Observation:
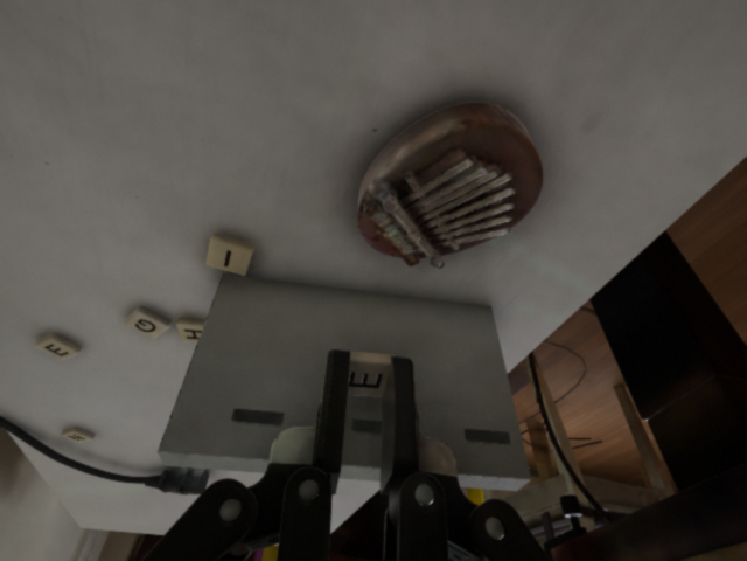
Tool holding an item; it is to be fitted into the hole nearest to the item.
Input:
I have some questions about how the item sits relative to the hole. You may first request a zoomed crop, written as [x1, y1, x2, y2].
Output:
[250, 310, 410, 470]
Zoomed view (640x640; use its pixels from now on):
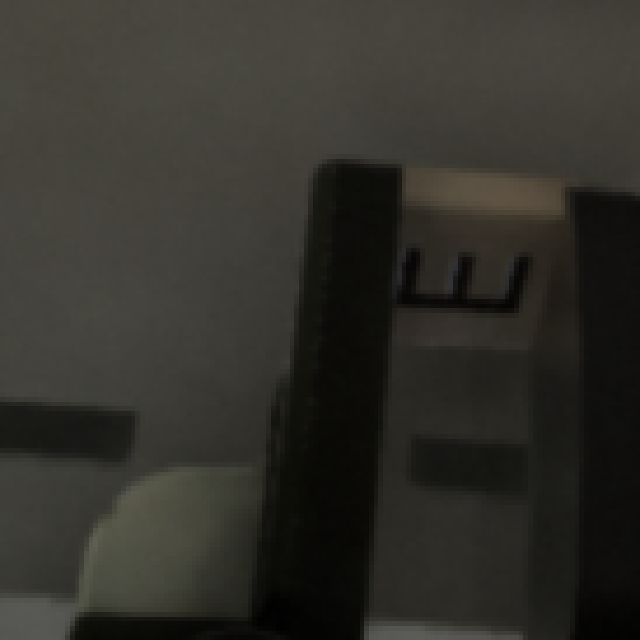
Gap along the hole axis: 24.2 mm
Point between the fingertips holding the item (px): (463, 235)

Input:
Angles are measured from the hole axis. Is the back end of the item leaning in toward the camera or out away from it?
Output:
away
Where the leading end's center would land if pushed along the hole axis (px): (411, 441)

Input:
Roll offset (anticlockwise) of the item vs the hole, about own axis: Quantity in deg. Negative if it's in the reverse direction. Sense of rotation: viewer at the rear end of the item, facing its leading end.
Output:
2
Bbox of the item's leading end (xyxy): [338, 299, 548, 356]
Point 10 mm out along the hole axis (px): (522, 426)
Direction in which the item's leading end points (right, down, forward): [-0.15, 0.77, 0.62]
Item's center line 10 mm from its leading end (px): (459, 259)
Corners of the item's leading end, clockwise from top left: (340, 299), (545, 313), (548, 356), (338, 343)

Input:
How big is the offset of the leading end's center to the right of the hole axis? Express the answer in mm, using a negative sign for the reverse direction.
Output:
-10.0

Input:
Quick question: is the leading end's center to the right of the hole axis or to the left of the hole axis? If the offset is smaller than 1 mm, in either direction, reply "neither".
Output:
Left

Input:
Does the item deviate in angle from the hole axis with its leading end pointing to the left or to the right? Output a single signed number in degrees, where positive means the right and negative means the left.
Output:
3
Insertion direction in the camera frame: [-0.16, 0.67, 0.72]
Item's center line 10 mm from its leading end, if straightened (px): (460, 272)
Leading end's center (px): (444, 327)
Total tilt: 8°
